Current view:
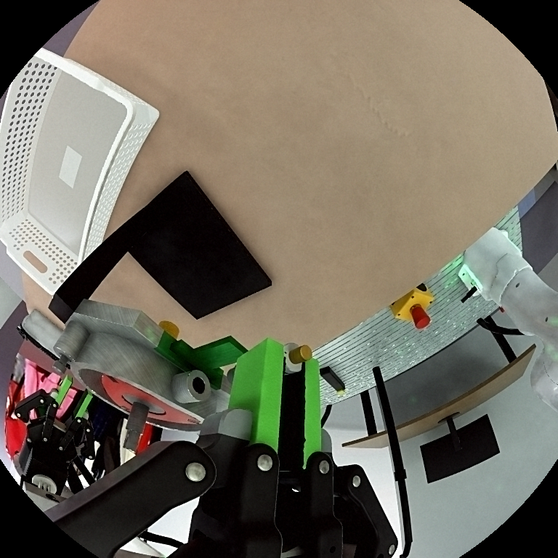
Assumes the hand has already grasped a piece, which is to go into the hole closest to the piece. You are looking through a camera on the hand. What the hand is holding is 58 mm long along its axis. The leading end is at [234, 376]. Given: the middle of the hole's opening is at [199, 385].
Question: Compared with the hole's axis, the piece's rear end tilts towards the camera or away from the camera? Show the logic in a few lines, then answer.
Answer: If it were straight, the piece would be seen about 54° from end-on
It's seen about 28° from end-on
Its rear end leans 54 - 28 = 26° towards the camera, so its leading end points away from the camera
Answer: towards
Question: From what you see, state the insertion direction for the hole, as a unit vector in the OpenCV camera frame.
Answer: [-0.86, 0.41, 0.29]
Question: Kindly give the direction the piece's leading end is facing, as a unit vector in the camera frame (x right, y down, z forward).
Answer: [-0.60, 0.47, 0.64]
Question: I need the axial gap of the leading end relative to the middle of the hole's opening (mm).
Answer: 26.9 mm
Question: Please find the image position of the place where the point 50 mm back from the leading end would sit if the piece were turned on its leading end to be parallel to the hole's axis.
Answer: [318, 350]
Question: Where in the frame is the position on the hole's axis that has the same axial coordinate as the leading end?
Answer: [232, 377]
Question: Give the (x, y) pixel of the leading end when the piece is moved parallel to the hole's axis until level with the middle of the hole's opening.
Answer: [201, 384]
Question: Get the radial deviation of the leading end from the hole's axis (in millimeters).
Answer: 2.2 mm
